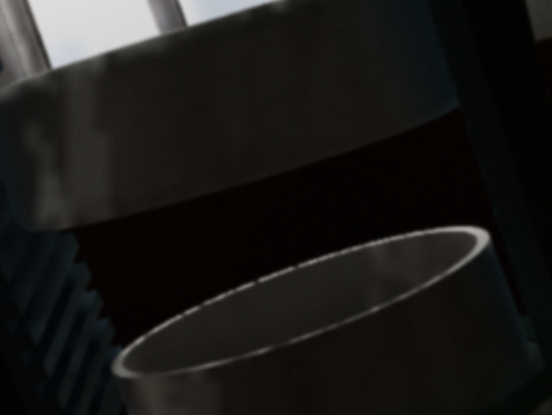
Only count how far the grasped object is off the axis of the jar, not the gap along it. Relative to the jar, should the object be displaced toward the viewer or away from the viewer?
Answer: Toward the viewer
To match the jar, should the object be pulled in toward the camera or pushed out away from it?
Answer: Pulled in
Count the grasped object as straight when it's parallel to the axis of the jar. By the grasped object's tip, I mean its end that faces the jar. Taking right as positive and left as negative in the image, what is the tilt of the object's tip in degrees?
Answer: -4°
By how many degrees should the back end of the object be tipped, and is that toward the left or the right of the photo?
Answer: 4°, toward the left.
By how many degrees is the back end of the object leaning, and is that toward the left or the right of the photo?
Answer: 4°, toward the right.
